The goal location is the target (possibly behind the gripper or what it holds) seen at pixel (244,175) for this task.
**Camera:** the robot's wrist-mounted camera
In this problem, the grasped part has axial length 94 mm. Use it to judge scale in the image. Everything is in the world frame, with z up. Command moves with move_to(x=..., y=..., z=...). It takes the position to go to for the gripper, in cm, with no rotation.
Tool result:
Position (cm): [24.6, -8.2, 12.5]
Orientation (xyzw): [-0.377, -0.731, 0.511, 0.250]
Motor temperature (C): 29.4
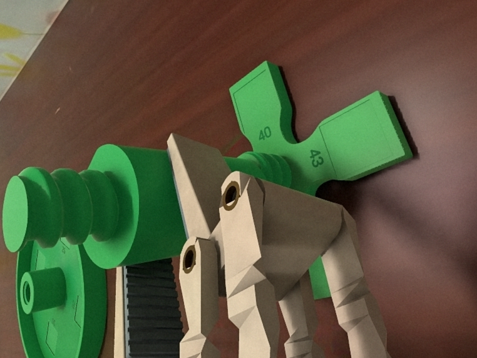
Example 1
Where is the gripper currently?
[24.6, -8.2, 12.5]
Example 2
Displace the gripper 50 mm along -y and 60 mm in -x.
move_to(x=18.6, y=-13.2, z=12.5)
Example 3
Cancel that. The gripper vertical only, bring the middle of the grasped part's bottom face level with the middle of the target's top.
move_to(x=24.6, y=-8.2, z=12.2)
